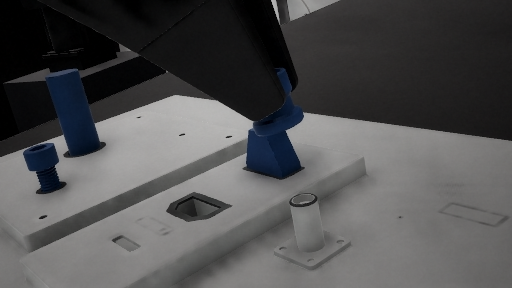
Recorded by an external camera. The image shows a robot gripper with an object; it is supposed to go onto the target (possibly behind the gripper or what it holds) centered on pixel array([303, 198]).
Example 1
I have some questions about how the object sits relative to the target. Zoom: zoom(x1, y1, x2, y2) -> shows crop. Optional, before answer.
zoom(250, 60, 400, 210)
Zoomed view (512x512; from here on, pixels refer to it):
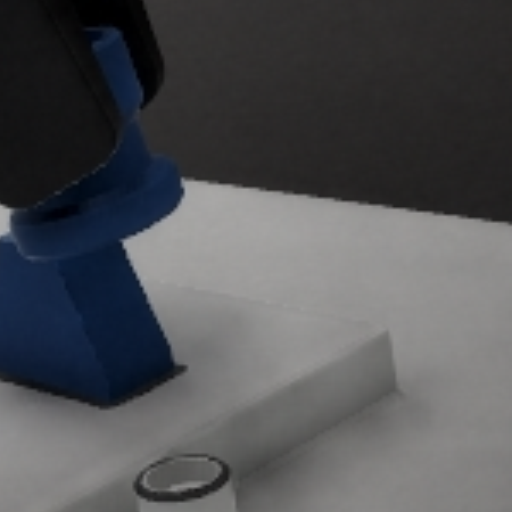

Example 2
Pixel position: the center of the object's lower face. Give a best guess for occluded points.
(103, 225)

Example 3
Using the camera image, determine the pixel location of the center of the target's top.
(181, 474)

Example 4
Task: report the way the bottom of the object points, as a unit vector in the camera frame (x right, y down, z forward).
[0.35, 0.90, 0.26]

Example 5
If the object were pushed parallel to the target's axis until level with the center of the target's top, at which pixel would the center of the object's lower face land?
(148, 470)

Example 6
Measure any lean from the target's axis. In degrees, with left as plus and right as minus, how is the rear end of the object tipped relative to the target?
+10°

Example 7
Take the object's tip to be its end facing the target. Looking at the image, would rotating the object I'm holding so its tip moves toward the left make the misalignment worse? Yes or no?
No

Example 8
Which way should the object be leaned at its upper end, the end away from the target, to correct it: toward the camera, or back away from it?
Toward the camera

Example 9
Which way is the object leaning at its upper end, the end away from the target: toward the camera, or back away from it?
Back away from it

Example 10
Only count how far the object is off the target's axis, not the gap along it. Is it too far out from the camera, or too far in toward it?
Too far out from the camera, 2 mm.

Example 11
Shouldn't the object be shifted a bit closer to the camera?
Yes
